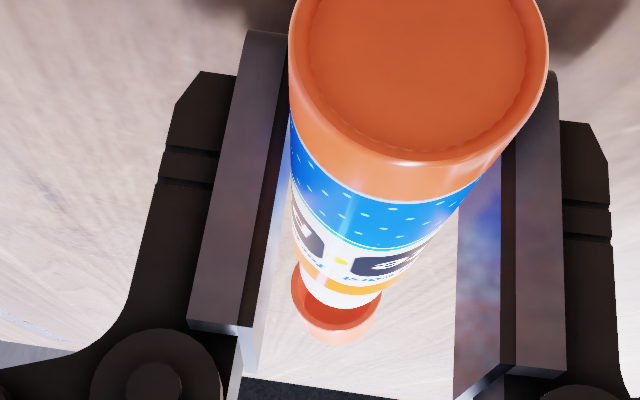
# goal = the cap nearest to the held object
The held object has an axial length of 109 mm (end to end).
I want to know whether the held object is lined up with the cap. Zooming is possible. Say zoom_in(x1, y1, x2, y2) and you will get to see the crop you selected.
zoom_in(170, 110, 460, 400)
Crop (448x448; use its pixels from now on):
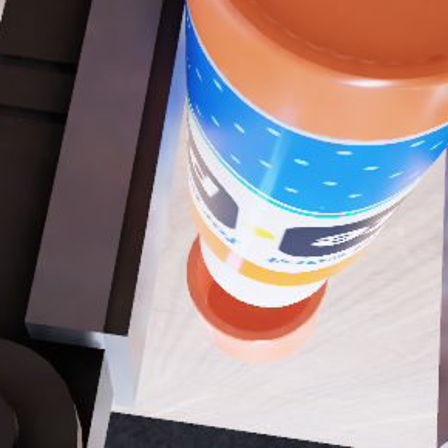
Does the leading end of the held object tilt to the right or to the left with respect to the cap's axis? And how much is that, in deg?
4° left
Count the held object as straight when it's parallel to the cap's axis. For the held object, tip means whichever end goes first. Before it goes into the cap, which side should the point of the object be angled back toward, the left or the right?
It should be angled back toward the right.
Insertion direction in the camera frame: [0.03, 0.29, 0.96]
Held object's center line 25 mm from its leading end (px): (282, 200)
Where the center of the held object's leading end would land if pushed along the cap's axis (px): (270, 278)
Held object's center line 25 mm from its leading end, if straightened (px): (270, 196)
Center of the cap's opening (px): (257, 271)
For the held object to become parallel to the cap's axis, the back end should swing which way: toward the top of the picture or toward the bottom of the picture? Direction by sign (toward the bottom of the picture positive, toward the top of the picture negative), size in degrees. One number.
-1
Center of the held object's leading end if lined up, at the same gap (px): (254, 228)
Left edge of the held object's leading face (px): (200, 236)
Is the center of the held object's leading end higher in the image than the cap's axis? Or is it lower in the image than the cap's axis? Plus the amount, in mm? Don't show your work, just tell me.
1.4 mm lower
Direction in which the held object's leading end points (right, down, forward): [-0.03, 0.26, 0.96]
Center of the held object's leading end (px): (270, 236)
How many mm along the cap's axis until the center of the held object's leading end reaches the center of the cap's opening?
Unclear when looking along the axis: roughly 32 to 55 mm. A side view would help.
